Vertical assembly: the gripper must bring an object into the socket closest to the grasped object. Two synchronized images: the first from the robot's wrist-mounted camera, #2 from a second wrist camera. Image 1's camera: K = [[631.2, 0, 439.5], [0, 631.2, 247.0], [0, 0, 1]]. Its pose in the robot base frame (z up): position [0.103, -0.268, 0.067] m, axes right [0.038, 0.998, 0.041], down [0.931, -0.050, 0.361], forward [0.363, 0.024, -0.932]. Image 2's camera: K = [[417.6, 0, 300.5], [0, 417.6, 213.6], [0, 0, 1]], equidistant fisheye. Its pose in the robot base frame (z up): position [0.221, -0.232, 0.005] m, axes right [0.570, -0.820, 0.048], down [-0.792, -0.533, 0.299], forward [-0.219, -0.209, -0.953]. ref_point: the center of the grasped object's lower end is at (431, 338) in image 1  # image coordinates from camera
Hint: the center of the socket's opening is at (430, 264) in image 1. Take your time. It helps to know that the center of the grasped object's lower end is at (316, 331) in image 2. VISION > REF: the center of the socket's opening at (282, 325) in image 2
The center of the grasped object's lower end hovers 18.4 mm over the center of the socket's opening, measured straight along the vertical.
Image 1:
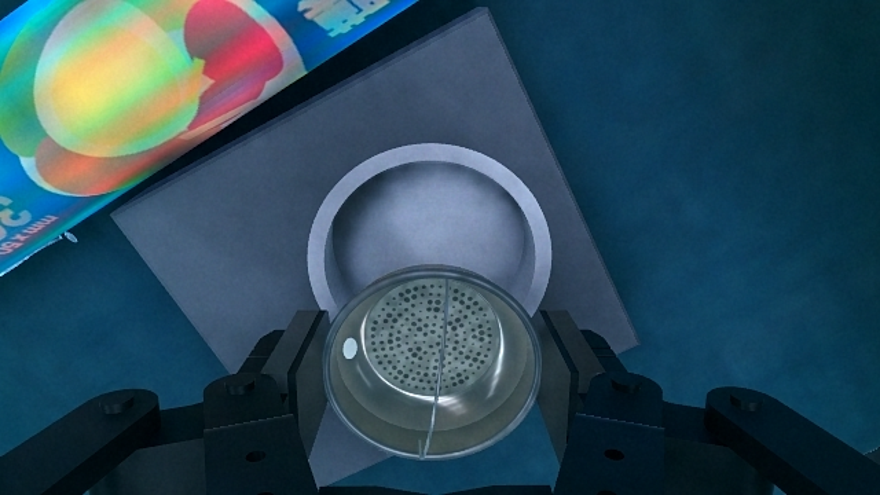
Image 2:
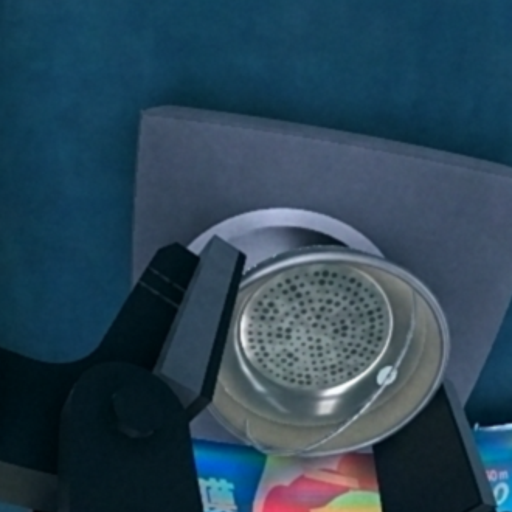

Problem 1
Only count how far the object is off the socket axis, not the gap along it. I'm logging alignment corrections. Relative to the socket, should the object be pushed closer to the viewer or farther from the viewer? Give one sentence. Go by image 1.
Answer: It should be pushed closer to the viewer.

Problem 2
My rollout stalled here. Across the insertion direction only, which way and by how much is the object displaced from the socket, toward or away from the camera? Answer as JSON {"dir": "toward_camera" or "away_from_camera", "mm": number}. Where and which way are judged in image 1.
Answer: {"dir": "away_from_camera", "mm": 13}

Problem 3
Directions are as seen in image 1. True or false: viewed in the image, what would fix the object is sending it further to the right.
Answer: True

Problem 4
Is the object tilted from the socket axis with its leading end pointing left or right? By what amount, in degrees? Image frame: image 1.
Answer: 1° right
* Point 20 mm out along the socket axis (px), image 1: (432, 296)
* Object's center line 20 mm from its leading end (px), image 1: (433, 384)
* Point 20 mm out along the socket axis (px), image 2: (282, 371)
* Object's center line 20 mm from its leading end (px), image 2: (327, 390)
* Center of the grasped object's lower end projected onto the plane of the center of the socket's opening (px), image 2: (311, 292)
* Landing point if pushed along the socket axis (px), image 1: (430, 306)
